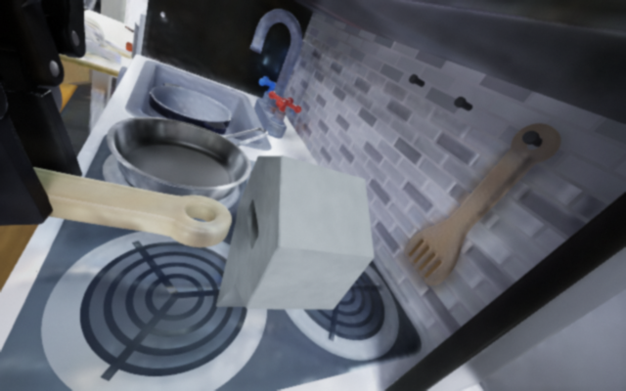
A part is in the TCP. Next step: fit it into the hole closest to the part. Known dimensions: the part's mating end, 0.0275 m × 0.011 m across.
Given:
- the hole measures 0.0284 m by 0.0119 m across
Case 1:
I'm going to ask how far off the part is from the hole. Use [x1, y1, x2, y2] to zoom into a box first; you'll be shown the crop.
[0, 1, 390, 391]
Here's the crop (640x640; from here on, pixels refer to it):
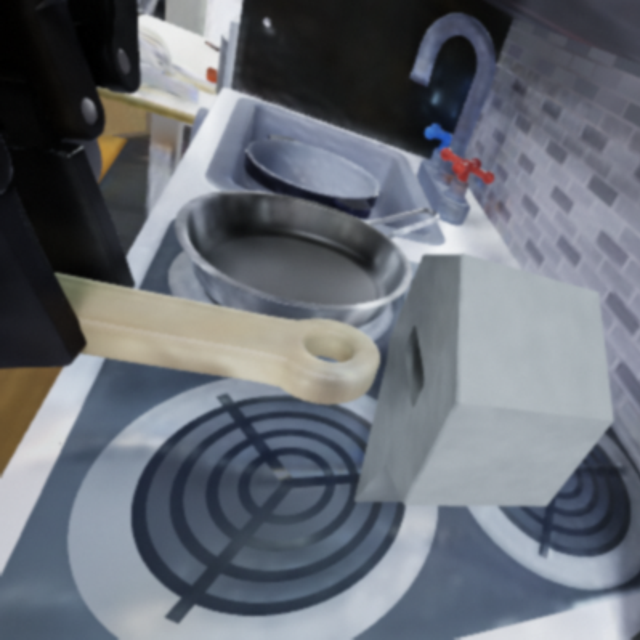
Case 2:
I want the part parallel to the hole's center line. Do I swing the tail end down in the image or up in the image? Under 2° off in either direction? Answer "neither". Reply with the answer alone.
neither
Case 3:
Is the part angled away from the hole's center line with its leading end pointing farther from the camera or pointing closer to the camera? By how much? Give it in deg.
closer, 4°
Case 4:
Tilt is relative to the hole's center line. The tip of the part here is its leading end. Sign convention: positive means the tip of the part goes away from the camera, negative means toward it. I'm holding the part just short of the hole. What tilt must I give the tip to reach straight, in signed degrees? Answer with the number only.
4
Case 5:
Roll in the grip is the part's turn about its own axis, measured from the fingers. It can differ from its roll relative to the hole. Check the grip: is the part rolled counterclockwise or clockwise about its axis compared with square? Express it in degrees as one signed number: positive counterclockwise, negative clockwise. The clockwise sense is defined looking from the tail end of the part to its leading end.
6
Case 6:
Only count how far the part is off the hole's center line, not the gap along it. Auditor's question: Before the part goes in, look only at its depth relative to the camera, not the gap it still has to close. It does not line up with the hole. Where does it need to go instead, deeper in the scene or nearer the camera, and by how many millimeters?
Deeper in the scene, 4.1 mm
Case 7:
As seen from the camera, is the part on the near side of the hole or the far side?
near
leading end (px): [377, 368]
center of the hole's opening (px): [413, 363]
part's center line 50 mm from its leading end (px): [172, 334]
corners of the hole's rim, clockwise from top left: [415, 321], [425, 382], [412, 410], [404, 348]
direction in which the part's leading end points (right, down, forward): [0.89, 0.22, 0.40]
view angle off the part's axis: 82°
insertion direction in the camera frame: [0.87, 0.20, 0.46]
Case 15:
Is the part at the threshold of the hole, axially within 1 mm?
no
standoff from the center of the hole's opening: 11.7 mm
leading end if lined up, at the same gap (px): [376, 358]
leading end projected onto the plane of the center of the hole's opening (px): [415, 374]
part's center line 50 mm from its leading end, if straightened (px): [167, 338]
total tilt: 4°
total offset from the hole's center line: 5.1 mm
